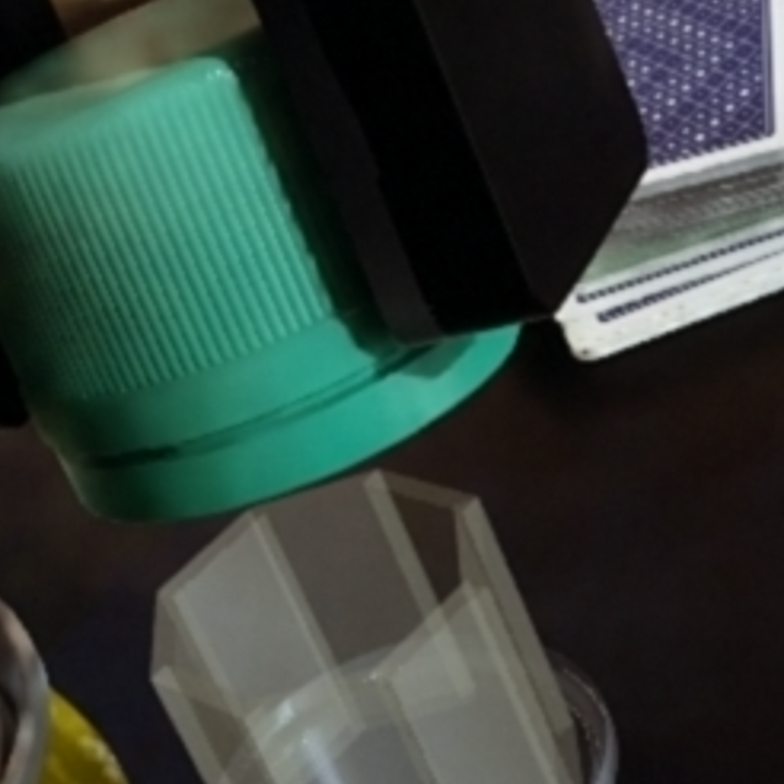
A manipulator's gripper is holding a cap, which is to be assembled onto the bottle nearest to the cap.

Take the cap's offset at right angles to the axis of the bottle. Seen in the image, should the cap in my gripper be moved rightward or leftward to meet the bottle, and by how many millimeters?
Leftward, 3.3 mm
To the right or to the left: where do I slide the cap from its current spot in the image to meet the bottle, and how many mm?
To the left, 3.3 mm
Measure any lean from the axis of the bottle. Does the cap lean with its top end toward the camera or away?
away
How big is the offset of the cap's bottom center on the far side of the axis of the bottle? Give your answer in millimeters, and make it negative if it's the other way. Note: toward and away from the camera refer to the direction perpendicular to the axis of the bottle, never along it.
-0.9
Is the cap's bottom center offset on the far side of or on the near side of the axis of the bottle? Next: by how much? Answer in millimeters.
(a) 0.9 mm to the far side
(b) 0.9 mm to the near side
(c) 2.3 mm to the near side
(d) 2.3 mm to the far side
b
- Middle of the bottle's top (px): (314, 588)
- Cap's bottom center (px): (295, 404)
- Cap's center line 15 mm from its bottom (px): (184, 149)
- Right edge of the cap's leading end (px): (516, 308)
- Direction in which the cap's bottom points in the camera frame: [0.42, 0.87, 0.26]
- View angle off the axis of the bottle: 55.3 deg
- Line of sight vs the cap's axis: 71.9 deg
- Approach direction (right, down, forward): [0.42, 0.78, 0.46]
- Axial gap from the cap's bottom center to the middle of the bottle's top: 11.8 mm
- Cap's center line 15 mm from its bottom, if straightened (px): (188, 170)
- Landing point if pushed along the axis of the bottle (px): (372, 572)
